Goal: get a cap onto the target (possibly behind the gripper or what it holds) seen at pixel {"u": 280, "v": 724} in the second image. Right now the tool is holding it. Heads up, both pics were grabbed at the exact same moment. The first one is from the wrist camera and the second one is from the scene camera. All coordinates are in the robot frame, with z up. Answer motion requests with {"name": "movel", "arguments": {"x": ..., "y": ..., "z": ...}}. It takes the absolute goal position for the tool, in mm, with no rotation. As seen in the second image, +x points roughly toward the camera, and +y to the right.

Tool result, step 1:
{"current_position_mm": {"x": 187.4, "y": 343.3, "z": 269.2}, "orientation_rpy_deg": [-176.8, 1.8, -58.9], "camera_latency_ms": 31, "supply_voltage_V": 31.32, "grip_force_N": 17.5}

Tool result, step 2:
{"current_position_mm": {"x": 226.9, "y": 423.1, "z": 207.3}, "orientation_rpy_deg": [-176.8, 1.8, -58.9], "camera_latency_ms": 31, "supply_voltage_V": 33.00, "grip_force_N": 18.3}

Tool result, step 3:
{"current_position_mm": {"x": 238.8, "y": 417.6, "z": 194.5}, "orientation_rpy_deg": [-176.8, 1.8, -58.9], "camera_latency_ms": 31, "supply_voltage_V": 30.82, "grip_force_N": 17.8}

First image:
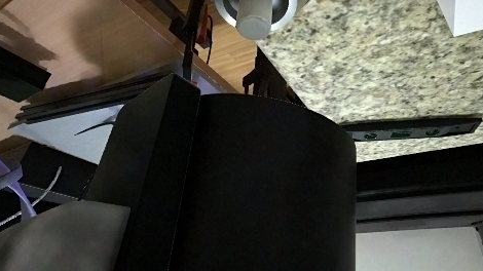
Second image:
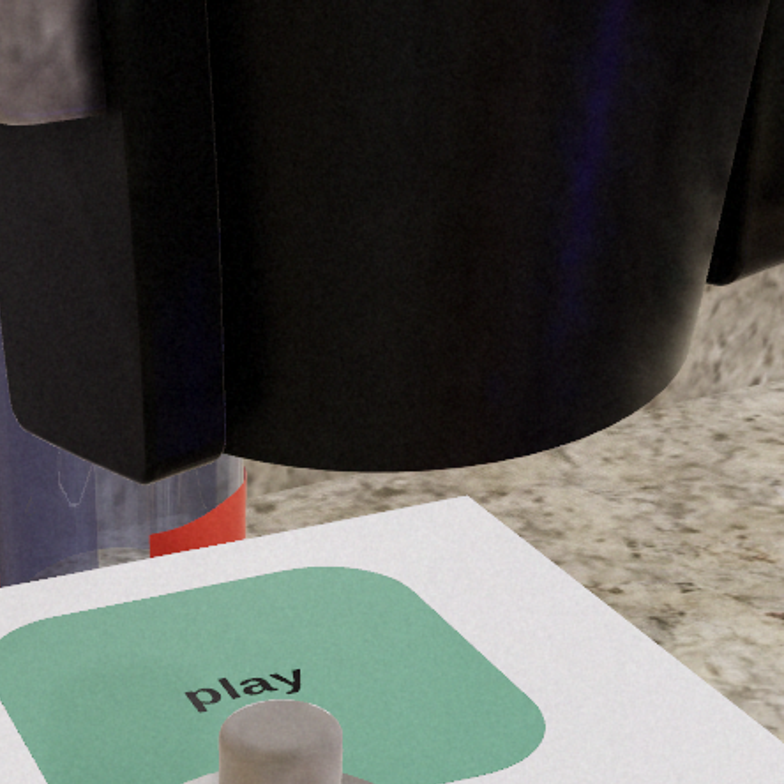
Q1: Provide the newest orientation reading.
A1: [-176.8, 1.8, -58.9]
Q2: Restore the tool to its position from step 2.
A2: {"name": "movel", "arguments": {"x": 226.9, "y": 423.1, "z": 207.3}}
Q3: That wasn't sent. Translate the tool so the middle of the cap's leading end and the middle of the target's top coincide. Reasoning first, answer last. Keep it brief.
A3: Now at {"x": 238.8, "y": 417.6, "z": 194.5}
Move by {"x": 3.3, "y": -7.1, "z": -38.1}
x: 238.8 + 3.3 = 242.1
y: 417.6 - 7.1 = 410.5
z: 194.5 - 38.1 = 156.4
So: {"name": "movel", "arguments": {"x": 242.1, "y": 410.5, "z": 156.4}}
